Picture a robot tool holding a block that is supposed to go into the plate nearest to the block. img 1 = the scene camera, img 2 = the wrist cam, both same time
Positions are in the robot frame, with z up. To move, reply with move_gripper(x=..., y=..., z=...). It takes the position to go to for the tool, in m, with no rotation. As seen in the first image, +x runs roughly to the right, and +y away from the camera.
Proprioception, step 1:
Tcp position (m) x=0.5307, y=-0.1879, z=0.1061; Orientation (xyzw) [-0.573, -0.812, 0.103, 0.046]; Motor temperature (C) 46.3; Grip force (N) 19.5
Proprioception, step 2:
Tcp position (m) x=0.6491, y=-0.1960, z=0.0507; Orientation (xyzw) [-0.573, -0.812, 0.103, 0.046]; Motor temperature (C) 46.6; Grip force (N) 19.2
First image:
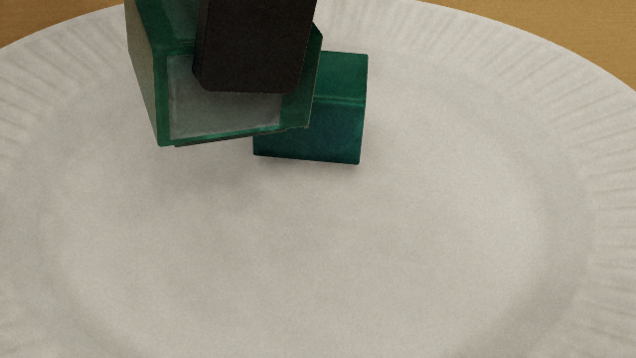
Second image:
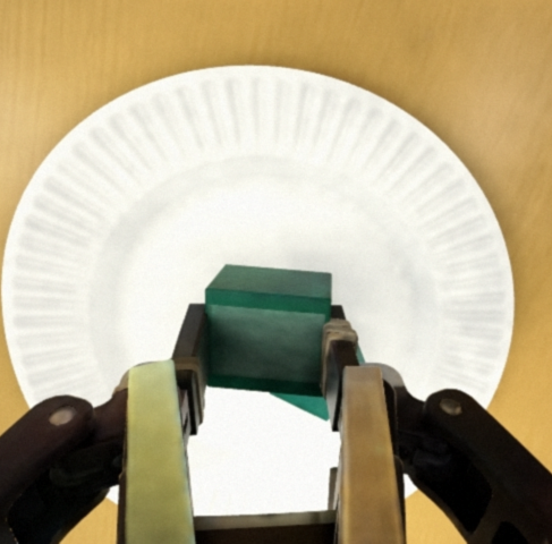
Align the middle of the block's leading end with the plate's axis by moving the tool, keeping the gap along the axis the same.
move_gripper(x=0.6722, y=-0.1959, z=0.0507)
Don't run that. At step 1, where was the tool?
x=0.5307, y=-0.1879, z=0.1061
